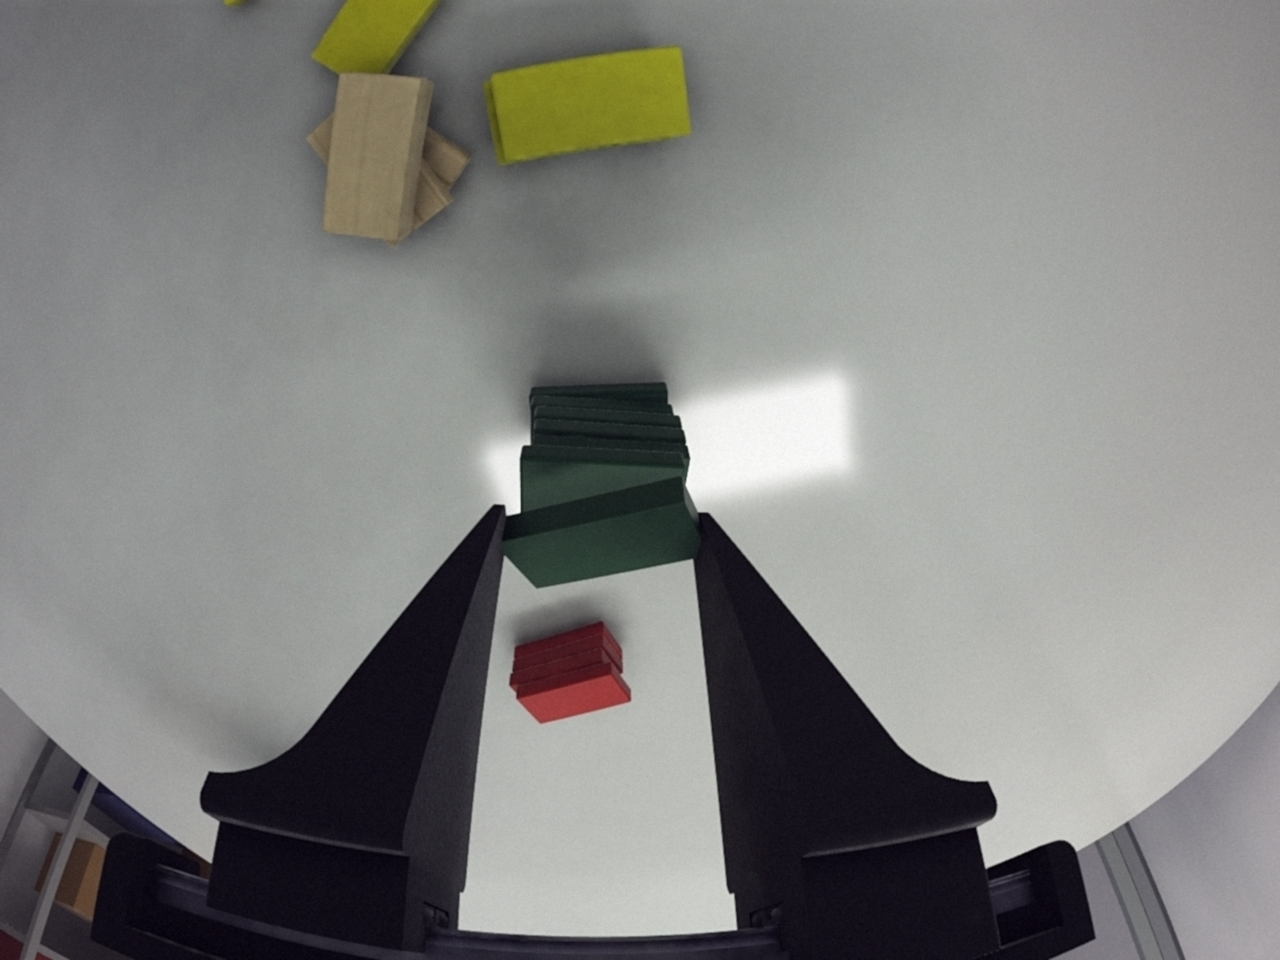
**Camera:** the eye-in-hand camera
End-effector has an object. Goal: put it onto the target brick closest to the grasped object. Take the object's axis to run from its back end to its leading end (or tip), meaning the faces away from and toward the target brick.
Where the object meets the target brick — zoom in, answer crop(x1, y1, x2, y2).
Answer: crop(470, 310, 820, 660)
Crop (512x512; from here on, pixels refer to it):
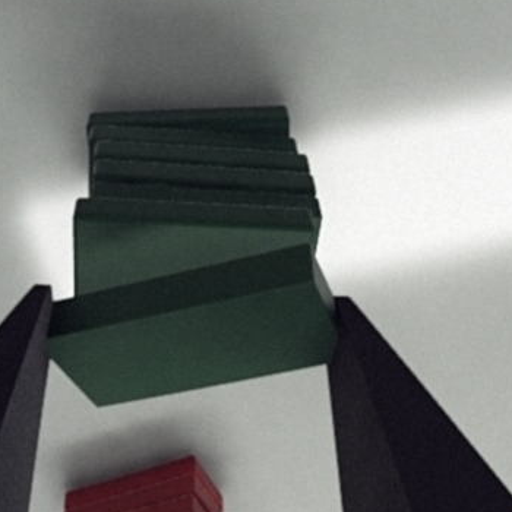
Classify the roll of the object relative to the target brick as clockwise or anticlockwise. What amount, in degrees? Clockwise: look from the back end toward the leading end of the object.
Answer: anticlockwise, 24.6 deg
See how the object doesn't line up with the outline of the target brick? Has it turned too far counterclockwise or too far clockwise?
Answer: counterclockwise
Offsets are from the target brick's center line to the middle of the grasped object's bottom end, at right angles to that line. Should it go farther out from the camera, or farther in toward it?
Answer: Farther out from the camera, 9.2 mm.
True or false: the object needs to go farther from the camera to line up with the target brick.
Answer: True
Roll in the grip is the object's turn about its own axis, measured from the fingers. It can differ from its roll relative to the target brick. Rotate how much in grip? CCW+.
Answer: -23.8°
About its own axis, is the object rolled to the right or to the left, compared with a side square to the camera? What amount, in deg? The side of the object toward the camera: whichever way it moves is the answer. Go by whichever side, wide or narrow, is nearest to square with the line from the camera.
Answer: left, 21.5 deg
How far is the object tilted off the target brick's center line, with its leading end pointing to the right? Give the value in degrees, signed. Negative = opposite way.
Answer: +0.7
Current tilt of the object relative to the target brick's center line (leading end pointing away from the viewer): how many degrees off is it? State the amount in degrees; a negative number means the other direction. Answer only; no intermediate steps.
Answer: -16.0
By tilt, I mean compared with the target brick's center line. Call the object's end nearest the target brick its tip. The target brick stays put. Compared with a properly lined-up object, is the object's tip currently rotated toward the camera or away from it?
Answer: The tip is rotated 16.0° toward the camera.
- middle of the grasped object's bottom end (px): [193, 313]
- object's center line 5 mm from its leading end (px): [193, 341]
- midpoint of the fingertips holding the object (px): [190, 308]
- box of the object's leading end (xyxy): [37, 240, 346, 372]
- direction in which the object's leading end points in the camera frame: [-0.03, -0.78, 0.63]
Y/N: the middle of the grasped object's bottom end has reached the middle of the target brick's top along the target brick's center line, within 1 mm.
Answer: no
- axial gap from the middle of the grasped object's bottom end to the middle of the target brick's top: 23.0 mm
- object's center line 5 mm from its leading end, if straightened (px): [193, 334]
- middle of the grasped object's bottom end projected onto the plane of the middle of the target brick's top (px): [193, 229]
